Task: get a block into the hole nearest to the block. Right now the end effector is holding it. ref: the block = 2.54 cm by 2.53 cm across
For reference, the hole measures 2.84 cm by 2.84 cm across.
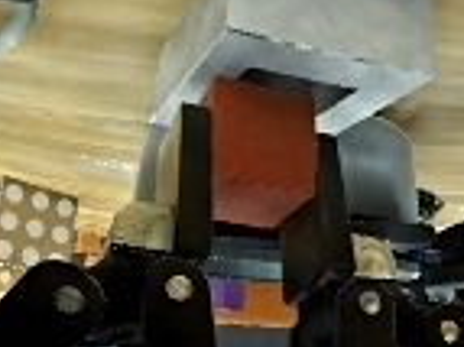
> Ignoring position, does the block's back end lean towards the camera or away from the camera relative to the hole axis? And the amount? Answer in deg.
12° towards

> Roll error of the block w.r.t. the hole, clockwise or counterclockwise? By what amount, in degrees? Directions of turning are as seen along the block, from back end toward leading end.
1° clockwise
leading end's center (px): (247, 111)
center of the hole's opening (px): (282, 97)
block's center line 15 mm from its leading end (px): (245, 165)
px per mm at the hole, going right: 4.0
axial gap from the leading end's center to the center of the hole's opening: 4.4 mm
